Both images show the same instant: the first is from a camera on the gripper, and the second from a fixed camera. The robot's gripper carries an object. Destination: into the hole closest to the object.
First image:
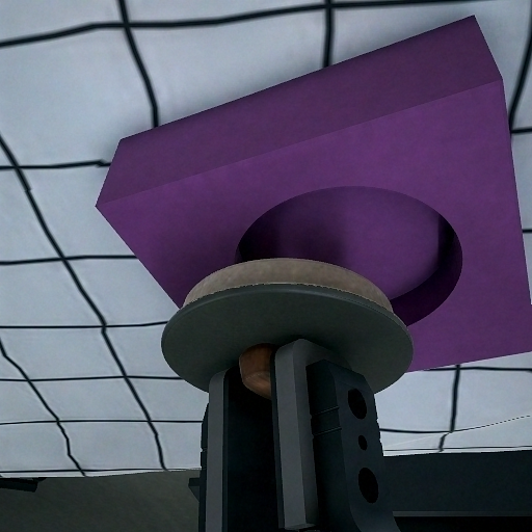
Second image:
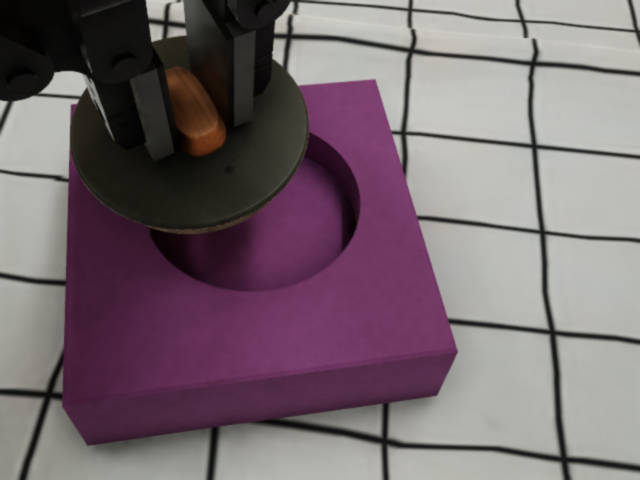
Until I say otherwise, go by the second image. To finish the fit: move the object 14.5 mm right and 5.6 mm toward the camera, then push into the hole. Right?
No. Tilt the object's back end 2° right and 6° away from the camera, pivoting on its leading end. Then make that move, and guide it straight in.
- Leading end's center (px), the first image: (287, 318)
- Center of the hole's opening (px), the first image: (345, 273)
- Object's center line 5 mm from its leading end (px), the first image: (286, 335)
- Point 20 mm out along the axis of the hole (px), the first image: (349, 333)
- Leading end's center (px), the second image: (195, 149)
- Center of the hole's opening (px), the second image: (253, 198)
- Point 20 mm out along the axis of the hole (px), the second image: (251, 151)
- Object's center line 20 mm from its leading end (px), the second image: (185, 102)
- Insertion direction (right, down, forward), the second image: [-0.05, 0.56, 0.83]
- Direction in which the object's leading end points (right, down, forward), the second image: [-0.03, 0.47, 0.88]
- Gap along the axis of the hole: 16.1 mm
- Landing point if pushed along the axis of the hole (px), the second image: (201, 186)
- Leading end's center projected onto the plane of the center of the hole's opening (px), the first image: (288, 271)
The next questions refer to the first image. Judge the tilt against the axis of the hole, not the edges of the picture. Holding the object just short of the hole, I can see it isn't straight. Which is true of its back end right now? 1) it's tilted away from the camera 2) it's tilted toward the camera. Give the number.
1
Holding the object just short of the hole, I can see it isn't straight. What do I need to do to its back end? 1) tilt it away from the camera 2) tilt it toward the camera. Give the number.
2
